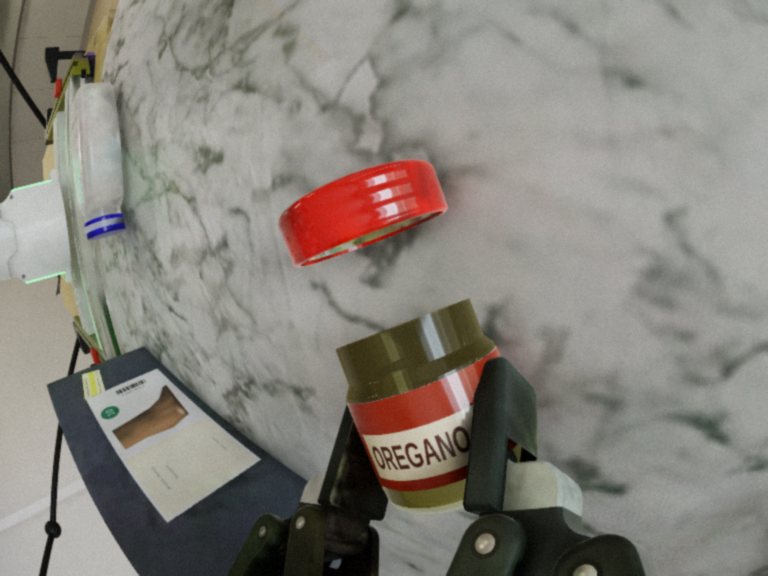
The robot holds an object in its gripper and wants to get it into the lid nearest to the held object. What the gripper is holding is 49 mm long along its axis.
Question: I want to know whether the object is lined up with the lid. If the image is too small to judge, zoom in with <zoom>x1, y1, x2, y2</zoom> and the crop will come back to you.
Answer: <zoom>120, 116, 580, 576</zoom>
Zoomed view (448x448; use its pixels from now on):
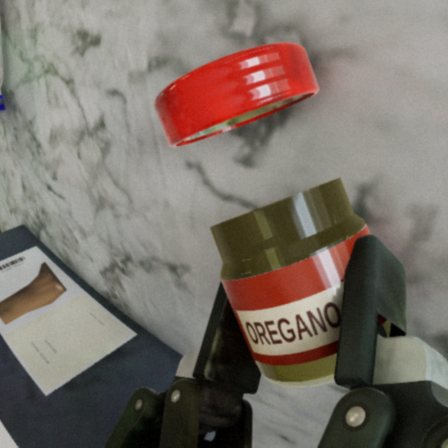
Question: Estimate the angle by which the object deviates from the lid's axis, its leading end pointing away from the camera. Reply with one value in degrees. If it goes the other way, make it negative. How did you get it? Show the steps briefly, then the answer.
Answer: If it were straight, the object would be seen about 100° from end-on
It's seen about 89° from end-on
Its rear end leans 100 - 89 = 11° closer to the camera, so its leading end points farther from the camera
=> 11
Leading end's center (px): [275, 202]
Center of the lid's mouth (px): [245, 119]
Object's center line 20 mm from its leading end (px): [299, 266]
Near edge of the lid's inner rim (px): [242, 112]
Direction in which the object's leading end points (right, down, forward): [-0.35, -0.93, 0.13]
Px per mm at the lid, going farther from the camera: 0.3
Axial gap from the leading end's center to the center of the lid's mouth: 25.1 mm
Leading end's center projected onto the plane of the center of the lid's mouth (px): [244, 120]
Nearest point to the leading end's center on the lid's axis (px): [277, 204]
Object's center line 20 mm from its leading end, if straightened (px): [298, 263]
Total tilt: 11°
